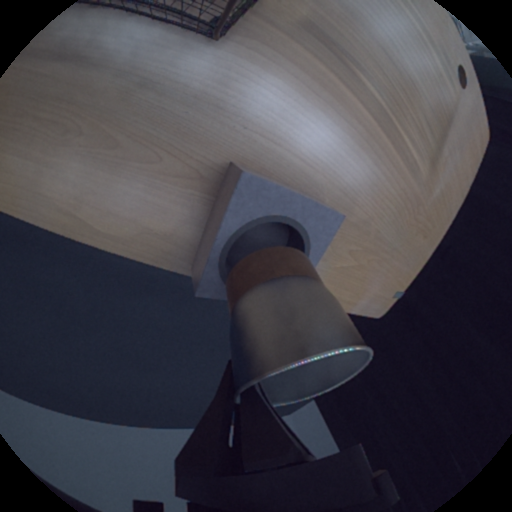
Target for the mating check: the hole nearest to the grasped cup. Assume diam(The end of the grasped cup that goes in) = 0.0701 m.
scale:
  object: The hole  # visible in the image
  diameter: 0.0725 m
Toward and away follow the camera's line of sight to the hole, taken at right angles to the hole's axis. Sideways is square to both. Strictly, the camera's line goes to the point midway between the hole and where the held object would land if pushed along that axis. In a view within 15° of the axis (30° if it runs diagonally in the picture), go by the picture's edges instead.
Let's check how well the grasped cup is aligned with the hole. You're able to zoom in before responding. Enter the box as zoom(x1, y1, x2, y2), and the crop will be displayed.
zoom(170, 160, 430, 420)
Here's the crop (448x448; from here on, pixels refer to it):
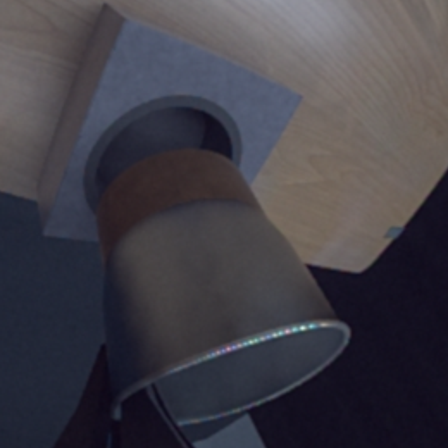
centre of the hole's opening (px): [167, 173]
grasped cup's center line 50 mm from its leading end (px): [207, 307]
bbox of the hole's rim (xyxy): [95, 106, 232, 228]
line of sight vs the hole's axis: 41°
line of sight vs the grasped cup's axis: 47°
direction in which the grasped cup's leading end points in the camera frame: [-0.19, -0.60, 0.78]
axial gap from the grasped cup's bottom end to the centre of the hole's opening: 24.6 mm
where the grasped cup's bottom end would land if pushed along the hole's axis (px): [156, 180]
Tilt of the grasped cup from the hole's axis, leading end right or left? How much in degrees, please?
right, 7°
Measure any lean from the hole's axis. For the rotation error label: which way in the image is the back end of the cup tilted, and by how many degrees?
Left, 7°
